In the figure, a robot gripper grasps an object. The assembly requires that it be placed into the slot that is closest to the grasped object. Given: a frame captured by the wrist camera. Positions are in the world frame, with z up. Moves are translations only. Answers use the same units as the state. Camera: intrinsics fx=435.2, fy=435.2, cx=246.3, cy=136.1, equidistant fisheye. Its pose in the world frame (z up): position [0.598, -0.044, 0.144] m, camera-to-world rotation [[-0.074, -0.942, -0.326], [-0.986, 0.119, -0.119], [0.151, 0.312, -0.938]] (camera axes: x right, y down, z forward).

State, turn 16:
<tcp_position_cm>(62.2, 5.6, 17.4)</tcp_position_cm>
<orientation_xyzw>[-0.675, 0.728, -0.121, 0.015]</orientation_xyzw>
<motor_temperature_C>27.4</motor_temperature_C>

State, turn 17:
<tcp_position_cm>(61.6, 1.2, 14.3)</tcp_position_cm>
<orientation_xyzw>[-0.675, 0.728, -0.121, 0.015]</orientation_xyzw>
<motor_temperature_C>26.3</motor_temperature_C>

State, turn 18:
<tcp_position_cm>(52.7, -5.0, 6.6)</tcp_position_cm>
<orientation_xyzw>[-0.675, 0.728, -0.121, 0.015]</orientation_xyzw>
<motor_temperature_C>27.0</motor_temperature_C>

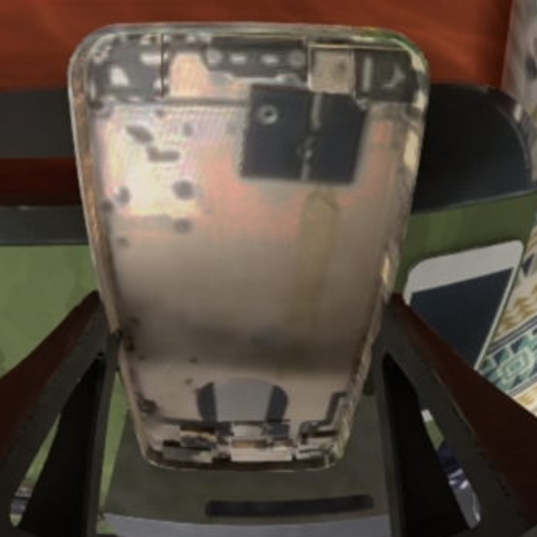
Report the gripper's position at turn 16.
(62.2, 5.6, 17.4)

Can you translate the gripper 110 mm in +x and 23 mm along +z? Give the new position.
(63.7, -5.0, 8.9)
